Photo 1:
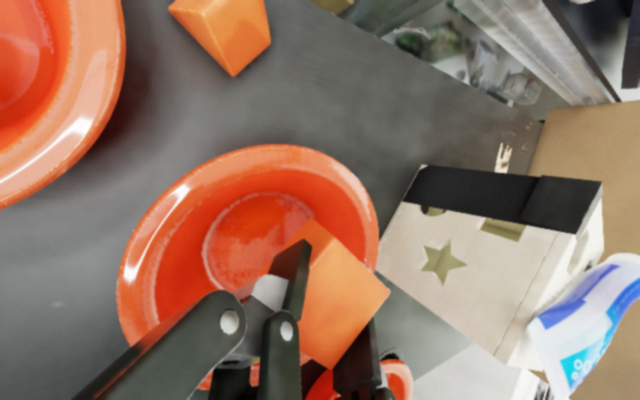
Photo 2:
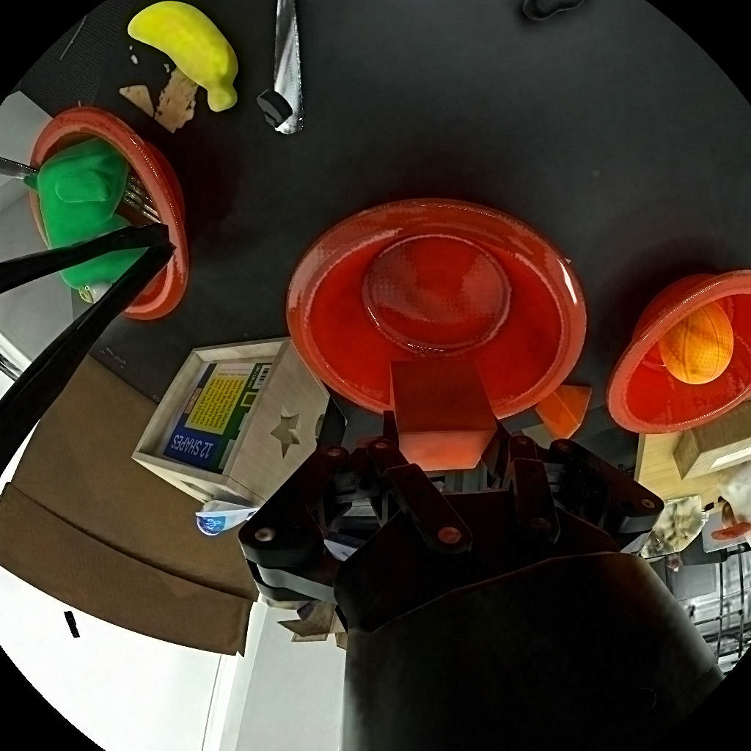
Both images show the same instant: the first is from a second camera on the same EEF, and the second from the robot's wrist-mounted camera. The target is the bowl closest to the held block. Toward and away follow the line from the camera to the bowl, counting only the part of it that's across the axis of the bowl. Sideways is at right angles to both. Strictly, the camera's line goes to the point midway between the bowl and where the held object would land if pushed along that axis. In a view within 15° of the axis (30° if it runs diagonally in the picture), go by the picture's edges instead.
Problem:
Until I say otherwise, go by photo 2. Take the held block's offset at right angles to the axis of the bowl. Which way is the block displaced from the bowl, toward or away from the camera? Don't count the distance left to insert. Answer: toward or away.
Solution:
away
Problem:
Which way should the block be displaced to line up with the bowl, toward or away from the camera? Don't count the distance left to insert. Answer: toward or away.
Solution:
toward
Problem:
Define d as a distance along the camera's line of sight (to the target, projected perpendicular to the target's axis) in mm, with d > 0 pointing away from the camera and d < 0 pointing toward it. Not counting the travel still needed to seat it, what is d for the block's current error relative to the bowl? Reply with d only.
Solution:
15.5
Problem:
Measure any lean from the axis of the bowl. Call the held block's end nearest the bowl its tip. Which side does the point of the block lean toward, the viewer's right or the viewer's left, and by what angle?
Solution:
The viewer's left, 10°
